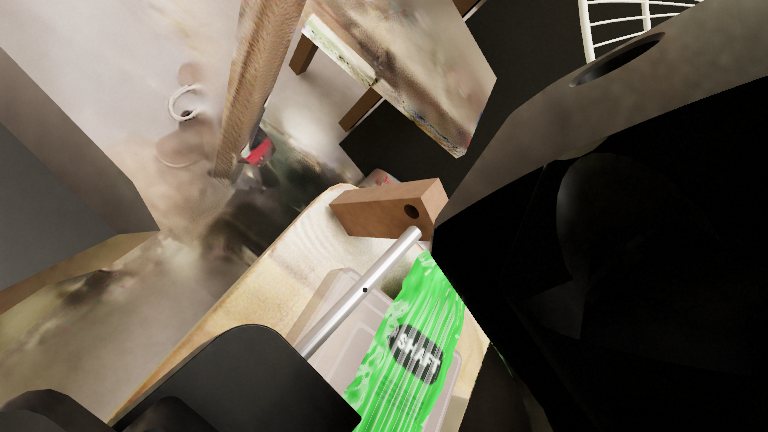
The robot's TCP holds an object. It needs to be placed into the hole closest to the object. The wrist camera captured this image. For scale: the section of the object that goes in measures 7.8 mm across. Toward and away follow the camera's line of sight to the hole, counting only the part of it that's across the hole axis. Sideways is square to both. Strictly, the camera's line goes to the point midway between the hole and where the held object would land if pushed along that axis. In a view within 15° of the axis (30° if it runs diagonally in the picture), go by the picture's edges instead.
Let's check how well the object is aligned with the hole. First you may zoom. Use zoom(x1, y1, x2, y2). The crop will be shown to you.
zoom(370, 170, 470, 270)
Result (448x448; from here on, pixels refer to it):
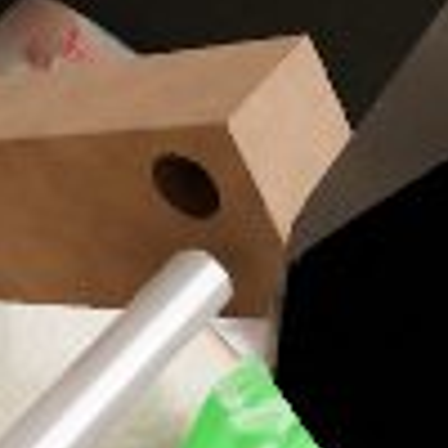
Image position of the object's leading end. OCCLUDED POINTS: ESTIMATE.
x=209, y=270
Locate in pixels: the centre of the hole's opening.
x=185, y=187
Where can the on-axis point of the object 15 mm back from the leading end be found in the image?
x=124, y=359
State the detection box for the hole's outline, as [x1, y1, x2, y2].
[152, 153, 220, 219]
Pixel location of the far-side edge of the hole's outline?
x=170, y=205
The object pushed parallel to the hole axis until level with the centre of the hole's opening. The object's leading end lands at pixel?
x=229, y=245
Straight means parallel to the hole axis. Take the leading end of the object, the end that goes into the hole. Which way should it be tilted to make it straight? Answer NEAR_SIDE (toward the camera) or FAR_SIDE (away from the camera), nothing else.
FAR_SIDE
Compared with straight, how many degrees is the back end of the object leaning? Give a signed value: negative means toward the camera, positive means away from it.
+7°
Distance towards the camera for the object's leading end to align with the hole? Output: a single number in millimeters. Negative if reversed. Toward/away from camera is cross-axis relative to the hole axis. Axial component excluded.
3
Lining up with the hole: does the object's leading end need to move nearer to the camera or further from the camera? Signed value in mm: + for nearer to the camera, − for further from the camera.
3
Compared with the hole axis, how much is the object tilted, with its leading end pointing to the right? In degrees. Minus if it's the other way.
2
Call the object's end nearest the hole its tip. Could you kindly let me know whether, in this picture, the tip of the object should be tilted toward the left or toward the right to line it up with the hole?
The tip should be tilted toward the left.
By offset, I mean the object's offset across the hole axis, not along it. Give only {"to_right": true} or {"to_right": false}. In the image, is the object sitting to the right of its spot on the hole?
{"to_right": true}
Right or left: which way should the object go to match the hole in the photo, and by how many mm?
Left, 8 mm
